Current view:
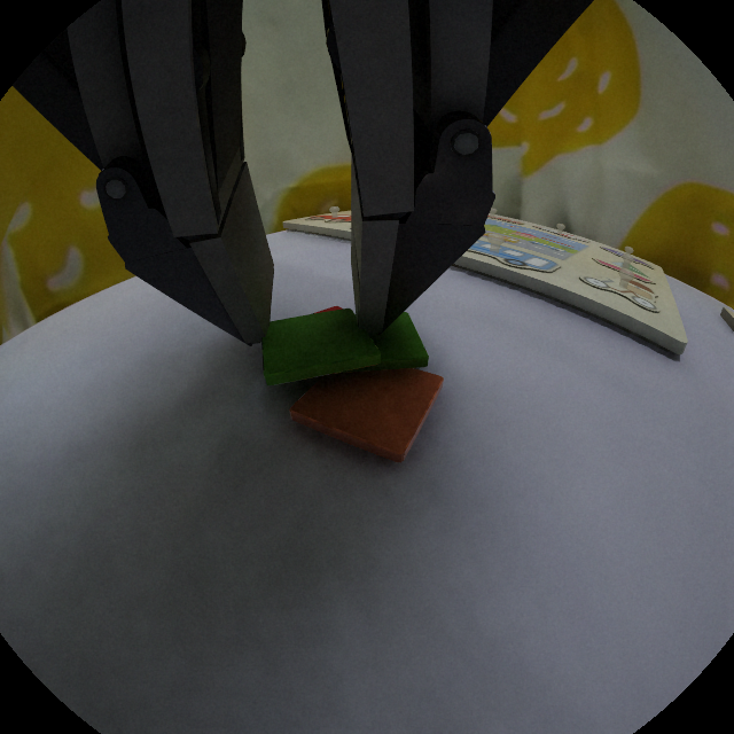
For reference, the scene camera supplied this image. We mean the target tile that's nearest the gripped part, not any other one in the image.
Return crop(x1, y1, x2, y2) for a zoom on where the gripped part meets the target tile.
crop(90, 180, 470, 560)
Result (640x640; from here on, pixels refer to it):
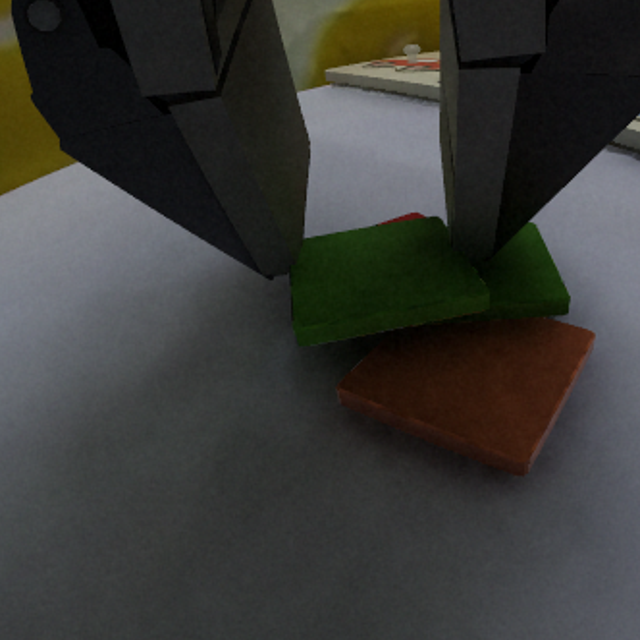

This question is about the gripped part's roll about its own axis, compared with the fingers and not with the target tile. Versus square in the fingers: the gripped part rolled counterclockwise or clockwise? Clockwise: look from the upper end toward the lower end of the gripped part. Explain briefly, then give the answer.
Across its lower end, its midline runs from (293, 296) to (462, 265)
Square in the fingers, that would run from (294, 287) to (466, 273)
So it's rolled about 12° counterclockwise
=> Counterclockwise

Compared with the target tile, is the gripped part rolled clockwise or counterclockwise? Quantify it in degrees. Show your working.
Across its lower end, its midline runs from (293, 296) to (462, 265)
Matched to the target tile, that would run from (295, 287) to (466, 274)
So it's rolled about 12° counterclockwise
=> Counterclockwise, 12 degrees

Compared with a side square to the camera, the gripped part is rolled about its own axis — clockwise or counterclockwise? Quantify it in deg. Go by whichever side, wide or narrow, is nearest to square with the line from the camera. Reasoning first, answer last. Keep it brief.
Across its lower end, its midline runs from (293, 296) to (462, 265)
Square to the camera, that would run from (293, 292) to (464, 269)
So it's rolled about 6° counterclockwise
=> Counterclockwise, 6 degrees

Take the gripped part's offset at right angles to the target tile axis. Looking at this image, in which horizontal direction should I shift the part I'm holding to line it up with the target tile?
To the right.

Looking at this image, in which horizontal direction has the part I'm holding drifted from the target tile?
To the left.

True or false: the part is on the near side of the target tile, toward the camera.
True

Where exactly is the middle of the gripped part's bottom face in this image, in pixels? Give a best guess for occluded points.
(379, 280)

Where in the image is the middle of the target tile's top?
(471, 258)

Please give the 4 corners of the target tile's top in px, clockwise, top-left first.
(391, 228), (535, 220), (573, 299), (385, 311)

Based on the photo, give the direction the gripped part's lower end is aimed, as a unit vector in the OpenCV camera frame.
[0.02, 0.82, 0.58]

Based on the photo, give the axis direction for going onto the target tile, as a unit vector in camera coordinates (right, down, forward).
[0.02, 0.82, 0.57]

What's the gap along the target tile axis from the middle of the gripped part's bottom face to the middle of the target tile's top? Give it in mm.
0.3 mm

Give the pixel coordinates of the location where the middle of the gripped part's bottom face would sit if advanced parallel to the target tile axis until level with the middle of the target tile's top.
(379, 282)
